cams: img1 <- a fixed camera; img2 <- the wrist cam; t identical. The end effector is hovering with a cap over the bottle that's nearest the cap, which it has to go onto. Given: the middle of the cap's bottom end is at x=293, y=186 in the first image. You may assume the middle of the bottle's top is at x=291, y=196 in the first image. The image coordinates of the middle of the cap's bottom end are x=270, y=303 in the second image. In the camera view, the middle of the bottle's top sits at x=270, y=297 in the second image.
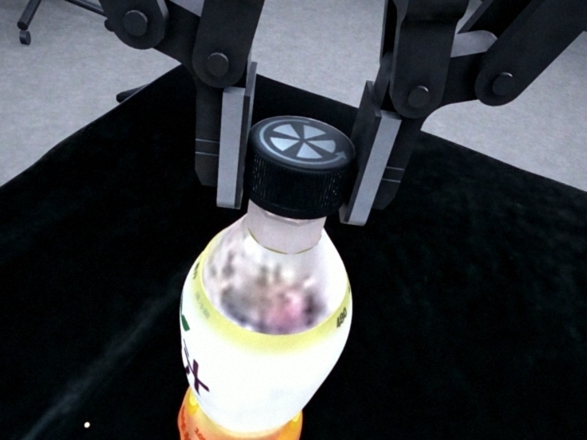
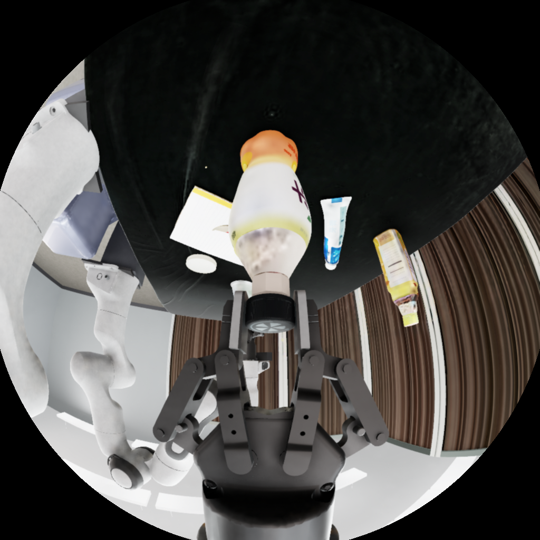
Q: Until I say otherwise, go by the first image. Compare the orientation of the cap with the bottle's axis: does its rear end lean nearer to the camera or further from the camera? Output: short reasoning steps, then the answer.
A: If it were straight, the cap would be seen about 50° from end-on
It's seen about 56° from end-on
Its rear end leans 56 - 50 = 6° further from the camera, so its leading end points nearer to the camera
So: further
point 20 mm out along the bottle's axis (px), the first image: x=303, y=144
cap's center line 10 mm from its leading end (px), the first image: x=299, y=158
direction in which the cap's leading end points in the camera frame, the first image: [-0.17, 0.77, 0.62]
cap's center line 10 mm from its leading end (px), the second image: x=270, y=318
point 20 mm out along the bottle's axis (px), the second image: x=270, y=327
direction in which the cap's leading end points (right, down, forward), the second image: [0.00, -0.83, 0.55]
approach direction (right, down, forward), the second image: [-0.01, -0.89, 0.46]
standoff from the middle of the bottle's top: 4.2 mm
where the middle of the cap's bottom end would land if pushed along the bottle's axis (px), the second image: x=270, y=297
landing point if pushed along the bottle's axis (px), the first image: x=291, y=196
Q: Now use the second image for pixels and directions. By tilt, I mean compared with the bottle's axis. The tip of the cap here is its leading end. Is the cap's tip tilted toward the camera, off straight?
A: No.
